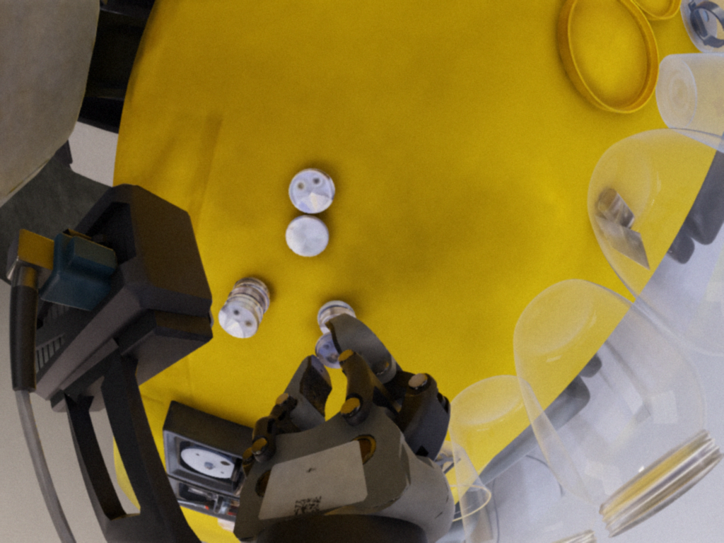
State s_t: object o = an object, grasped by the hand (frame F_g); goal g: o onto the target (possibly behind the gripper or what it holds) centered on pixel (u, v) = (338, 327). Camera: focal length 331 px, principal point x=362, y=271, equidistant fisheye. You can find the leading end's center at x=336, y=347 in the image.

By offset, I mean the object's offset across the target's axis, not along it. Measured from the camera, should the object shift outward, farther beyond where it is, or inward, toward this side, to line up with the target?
Outward

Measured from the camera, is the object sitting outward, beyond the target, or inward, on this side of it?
Inward

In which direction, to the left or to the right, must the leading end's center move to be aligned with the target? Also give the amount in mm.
1 mm right

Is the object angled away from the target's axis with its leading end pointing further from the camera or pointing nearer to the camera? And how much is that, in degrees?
5° further

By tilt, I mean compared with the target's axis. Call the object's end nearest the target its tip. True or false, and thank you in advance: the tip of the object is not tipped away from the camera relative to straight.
False

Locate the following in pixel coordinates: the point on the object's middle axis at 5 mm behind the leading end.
x=336, y=352

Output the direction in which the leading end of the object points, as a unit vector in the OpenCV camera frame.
[-0.10, -0.41, 0.91]

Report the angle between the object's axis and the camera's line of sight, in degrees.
37

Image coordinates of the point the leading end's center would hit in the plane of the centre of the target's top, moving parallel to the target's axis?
x=337, y=325

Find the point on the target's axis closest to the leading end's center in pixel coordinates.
x=337, y=349

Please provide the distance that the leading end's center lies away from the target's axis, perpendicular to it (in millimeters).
2
